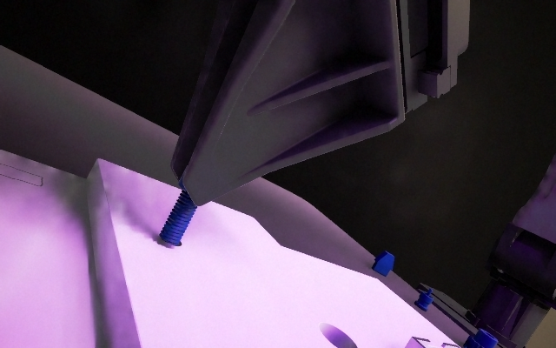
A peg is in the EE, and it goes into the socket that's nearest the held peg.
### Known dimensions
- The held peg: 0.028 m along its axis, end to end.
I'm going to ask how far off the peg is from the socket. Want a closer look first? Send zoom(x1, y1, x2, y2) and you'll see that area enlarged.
zoom(130, 170, 230, 270)
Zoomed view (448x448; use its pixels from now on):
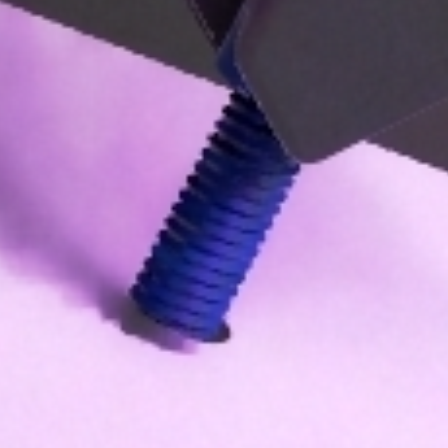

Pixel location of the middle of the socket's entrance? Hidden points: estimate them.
[182, 312]

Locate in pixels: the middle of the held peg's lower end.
[172, 313]

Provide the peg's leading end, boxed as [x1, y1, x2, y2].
[125, 289, 217, 338]

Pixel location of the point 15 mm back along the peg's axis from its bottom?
[255, 151]

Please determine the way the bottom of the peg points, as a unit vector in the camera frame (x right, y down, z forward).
[-0.46, 0.89, 0.04]

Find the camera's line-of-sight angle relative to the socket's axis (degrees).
69°

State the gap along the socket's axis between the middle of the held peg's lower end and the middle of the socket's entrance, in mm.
1.9 mm

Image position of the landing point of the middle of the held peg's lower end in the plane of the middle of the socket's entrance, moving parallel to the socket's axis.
[161, 334]

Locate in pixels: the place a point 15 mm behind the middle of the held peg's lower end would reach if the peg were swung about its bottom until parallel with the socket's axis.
[259, 155]

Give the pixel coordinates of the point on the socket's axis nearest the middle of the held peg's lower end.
[193, 292]

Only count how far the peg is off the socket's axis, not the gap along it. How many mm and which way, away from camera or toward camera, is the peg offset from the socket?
6.3 mm toward the camera.
